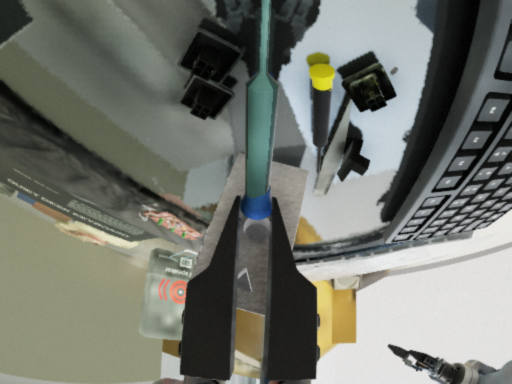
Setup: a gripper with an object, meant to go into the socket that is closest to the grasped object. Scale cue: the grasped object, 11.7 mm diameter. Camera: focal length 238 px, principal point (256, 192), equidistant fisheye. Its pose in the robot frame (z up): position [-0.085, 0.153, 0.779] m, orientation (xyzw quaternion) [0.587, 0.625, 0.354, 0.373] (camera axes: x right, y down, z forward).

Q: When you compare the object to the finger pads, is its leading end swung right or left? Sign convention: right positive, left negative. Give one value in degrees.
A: 0

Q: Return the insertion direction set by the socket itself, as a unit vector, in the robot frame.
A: [1.00, 0.00, 0.00]

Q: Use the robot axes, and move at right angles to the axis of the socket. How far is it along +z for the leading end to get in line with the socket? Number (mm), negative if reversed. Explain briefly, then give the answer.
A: Move right ≈ 1.3 mm, along [0.00, 1.00, 0.05]
Move to the far side ≈ -0.9 mm, along [0.00, 0.05, -1.00]
z: 1.3 × 0.05 + -0.9 × -1.0 = 1.0 mm
Final answer: 1.0

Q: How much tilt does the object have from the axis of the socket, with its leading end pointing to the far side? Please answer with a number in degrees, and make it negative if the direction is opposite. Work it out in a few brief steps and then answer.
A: Leading end at (256, 208)
50 mm back along its center line: (264, 70)
If it were straight, that would be at (265, 98)
The difference has a component of 32.6 px to the far side
At about 2.71 px/mm, that's 32.6 / 2.71 = 12.0 mm
Its back end leans asin(12.0 / 50) = 14° that way, so its leading end points to the near side
Final answer: -14

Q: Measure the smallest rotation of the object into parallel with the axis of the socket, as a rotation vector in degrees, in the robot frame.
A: [0, 14, -1]

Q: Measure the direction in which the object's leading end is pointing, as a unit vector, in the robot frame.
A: [0.97, 0.01, 0.24]

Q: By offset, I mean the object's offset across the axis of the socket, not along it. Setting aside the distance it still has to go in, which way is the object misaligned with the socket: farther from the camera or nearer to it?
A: Farther

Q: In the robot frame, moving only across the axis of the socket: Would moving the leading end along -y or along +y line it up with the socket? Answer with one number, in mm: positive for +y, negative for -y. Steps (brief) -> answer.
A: Move right ≈ 1.3 mm, along [0.00, 1.00, 0.05]
Move to the far side ≈ -0.9 mm, along [0.00, 0.05, -1.00]
y: 1.3 × 1.0 + -0.9 × 0.05 = 1.3 mm
Final answer: 1.3

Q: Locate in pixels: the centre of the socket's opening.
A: (257, 227)

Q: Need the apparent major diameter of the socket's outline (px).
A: 29 px

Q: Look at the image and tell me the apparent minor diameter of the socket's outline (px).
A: 27 px

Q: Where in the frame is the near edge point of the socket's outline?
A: (256, 241)

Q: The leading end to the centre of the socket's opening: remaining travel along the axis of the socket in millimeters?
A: 18.4 mm

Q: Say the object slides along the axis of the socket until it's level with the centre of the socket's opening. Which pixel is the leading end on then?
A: (255, 225)
